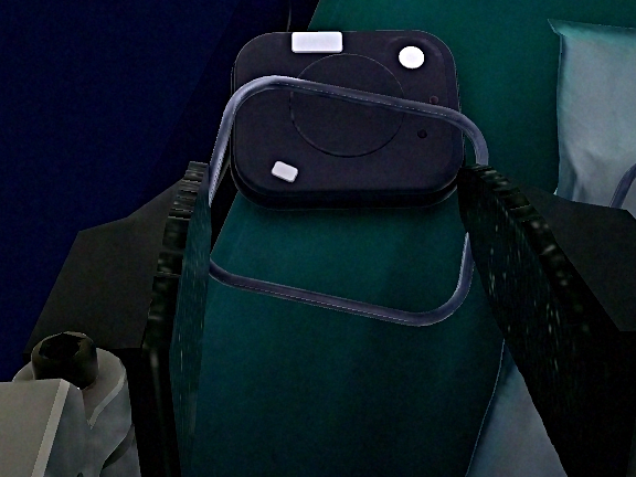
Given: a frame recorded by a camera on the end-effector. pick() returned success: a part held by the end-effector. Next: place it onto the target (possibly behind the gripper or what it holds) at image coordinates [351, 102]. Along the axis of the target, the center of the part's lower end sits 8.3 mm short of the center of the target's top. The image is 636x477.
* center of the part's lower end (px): (342, 196)
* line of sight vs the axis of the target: 28°
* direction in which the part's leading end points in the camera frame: [0.01, 0.36, 0.93]
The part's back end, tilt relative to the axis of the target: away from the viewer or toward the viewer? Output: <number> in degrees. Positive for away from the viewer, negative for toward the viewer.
-1
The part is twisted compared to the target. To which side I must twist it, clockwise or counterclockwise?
Counterclockwise
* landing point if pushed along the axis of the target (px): (339, 214)
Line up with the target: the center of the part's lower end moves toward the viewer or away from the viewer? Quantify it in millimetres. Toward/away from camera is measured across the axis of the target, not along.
away, 21.5 mm
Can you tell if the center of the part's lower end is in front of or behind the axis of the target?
in front
